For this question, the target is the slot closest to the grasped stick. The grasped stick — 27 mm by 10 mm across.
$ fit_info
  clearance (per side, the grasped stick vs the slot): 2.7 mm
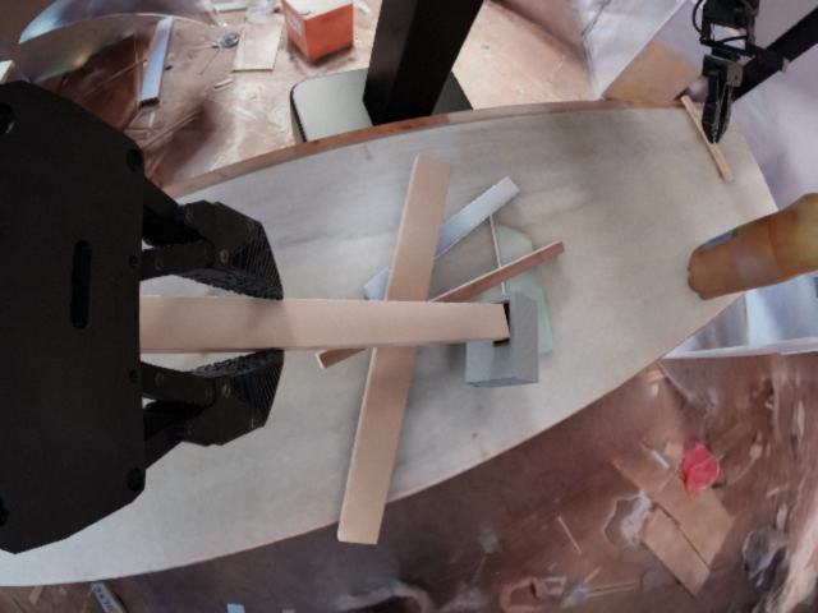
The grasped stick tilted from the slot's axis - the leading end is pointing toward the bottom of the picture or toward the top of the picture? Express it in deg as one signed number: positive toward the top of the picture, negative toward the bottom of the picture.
13.6
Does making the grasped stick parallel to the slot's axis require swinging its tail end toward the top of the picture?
yes
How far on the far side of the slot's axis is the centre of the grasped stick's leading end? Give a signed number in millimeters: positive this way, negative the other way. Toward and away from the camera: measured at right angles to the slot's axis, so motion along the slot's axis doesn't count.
-3.1
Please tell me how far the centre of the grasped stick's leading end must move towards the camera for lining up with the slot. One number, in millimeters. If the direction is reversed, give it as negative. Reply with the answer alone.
-3.1
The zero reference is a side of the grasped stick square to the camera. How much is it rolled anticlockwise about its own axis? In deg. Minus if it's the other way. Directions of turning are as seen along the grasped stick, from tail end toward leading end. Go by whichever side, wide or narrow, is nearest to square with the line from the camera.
15.1
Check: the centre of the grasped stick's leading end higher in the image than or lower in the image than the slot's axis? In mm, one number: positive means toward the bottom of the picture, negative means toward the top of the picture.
-1.2
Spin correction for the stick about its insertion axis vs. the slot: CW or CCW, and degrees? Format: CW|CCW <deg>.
CW 5.1
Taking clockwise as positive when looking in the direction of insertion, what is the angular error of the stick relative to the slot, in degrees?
-5.1°
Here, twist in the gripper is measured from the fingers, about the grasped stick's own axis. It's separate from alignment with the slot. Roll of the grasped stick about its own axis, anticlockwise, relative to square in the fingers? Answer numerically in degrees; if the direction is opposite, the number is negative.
14.3
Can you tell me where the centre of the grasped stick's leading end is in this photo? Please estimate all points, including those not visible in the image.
[501, 322]
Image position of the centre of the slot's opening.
[501, 323]
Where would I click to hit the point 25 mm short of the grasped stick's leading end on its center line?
[479, 322]
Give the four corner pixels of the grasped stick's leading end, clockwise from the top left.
[493, 307], [502, 303], [510, 337], [500, 340]
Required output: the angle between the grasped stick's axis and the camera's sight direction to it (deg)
40.9°
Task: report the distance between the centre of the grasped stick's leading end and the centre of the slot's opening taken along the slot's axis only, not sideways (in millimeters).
3.5 mm
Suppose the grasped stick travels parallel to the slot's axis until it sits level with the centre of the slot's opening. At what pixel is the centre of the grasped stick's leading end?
[504, 323]
